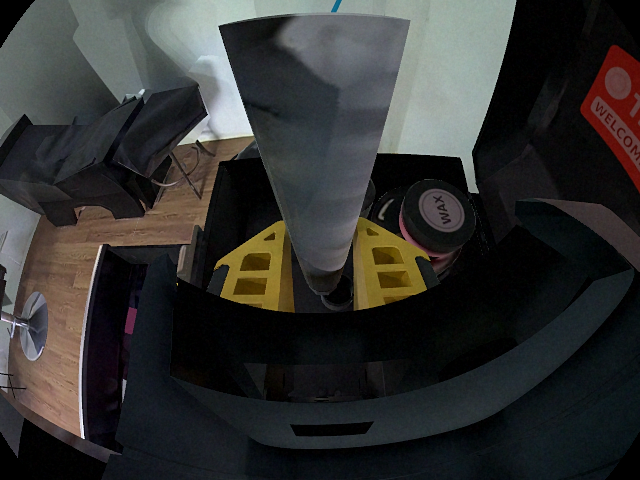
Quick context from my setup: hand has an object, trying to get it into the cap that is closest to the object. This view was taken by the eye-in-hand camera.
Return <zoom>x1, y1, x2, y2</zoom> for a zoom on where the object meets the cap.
<zoom>270, 220, 370, 320</zoom>
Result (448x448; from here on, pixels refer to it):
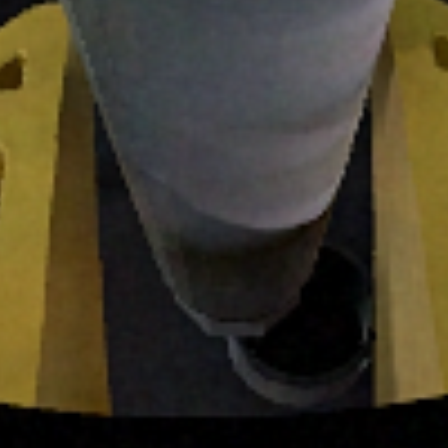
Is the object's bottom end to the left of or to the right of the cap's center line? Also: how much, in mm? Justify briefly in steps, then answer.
Leading end at (237, 276), cap at (304, 308)
Gap along the axis ≈ 7.5 mm
Pushed straight in, it lands at (238, 289)
Its miss has a component of 66.7 px left
Scale that way ≈ 6.15 px/mm
Offset = 66.7 / 6.15 = 10.8 mm
So: Left, 10.8 mm
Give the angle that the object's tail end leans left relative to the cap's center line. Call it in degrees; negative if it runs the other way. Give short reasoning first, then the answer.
Leading end at (237, 276)
50 mm back along its center line: (233, 161)
If it were straight, that would be at (230, 155)
The difference has a component of 2.9 px right
At about 8.58 px/mm, that's 2.9 / 8.58 = 0.3 mm
Its tail end leans asin(0.3 / 50) = 0° that way
So: 0
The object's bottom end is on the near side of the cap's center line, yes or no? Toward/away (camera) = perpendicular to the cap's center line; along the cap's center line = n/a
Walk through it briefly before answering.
Leading end at (237, 276), cap at (304, 308)
Gap along the axis ≈ 7.5 mm
Pushed straight in, it lands at (238, 289)
Its miss has a component of 16.8 px to the far side
Scale that way ≈ 5.9 px/mm
Offset = 16.8 / 5.9 = 2.8 mm
So: No
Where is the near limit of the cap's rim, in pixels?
(301, 375)
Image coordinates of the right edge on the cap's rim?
(372, 311)
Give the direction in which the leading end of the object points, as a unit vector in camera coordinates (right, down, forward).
[0.02, 0.42, 0.91]
